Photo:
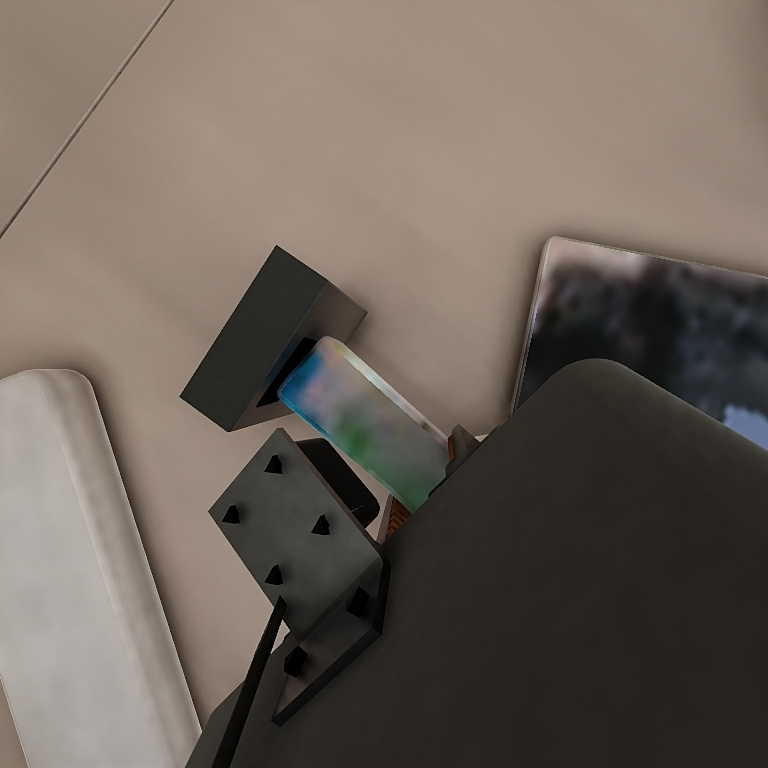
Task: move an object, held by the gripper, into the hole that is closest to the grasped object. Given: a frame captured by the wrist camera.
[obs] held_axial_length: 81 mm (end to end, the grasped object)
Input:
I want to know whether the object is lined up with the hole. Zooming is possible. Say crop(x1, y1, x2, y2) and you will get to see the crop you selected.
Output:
crop(160, 200, 530, 570)
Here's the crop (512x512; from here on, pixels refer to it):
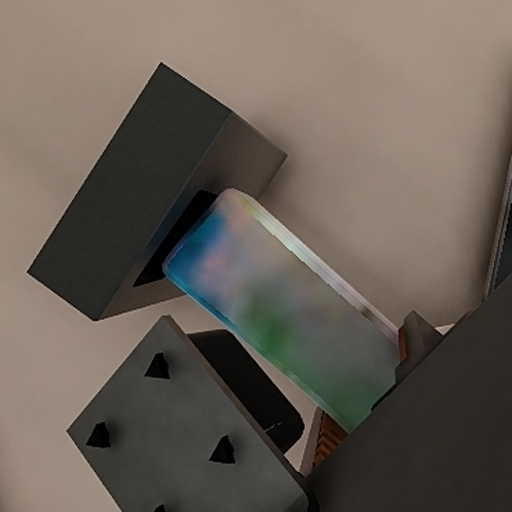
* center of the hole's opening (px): (178, 238)
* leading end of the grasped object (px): (201, 225)
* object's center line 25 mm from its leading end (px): (267, 282)
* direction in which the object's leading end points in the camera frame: [-0.76, -0.65, 0.08]
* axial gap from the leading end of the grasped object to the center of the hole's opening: 2.3 mm
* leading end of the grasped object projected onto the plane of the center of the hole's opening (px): (195, 221)
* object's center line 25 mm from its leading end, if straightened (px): (272, 275)

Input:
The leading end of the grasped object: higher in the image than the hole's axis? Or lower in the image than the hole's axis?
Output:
higher

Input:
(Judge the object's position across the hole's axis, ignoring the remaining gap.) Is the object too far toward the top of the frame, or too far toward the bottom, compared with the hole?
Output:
Too far toward the top

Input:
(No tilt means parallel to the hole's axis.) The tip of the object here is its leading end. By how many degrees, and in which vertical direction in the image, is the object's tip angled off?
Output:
6° up

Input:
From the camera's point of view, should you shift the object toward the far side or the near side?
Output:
The near side

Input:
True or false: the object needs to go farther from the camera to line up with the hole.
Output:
False
